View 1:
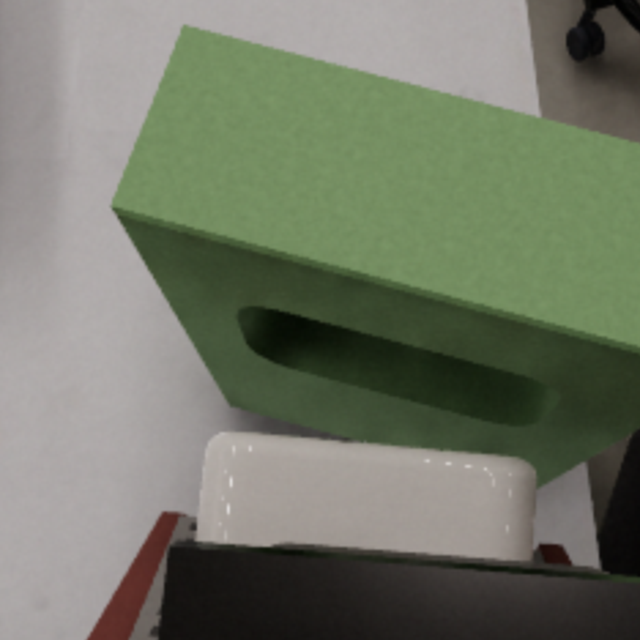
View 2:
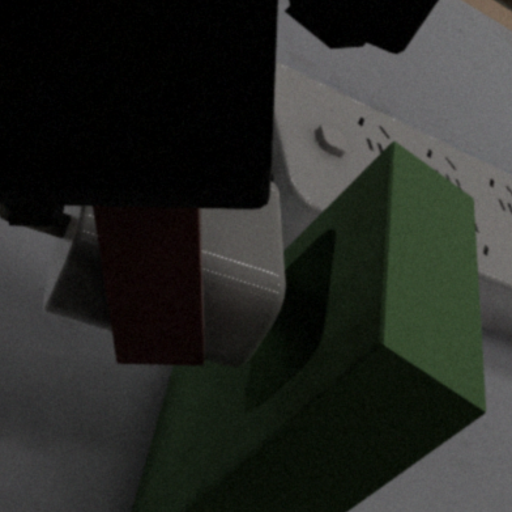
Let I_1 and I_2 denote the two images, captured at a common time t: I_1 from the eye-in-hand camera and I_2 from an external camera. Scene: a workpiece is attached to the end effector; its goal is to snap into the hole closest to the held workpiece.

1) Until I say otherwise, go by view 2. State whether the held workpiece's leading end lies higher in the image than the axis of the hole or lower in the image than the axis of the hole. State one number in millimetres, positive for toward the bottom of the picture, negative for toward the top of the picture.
-4.9

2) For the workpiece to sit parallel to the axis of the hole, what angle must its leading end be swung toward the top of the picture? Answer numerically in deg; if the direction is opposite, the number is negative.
-15

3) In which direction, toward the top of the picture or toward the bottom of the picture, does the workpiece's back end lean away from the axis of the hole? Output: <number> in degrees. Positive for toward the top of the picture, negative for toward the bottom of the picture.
-15

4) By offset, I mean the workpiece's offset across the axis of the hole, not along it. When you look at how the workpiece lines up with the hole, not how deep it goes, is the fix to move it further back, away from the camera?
Yes

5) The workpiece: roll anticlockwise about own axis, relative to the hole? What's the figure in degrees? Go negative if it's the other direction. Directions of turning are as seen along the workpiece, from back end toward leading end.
2
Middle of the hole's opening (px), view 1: [394, 371]
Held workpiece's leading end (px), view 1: [374, 444]
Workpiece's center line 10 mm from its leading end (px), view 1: [368, 511]
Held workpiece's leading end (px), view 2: [261, 274]
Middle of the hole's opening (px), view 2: [290, 316]
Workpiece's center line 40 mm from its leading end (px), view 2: [104, 223]
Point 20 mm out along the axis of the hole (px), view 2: [225, 274]
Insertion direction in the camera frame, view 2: [0.81, 0.53, 0.25]
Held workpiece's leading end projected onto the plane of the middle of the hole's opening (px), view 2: [305, 302]
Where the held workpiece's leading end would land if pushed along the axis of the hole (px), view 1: [397, 361]
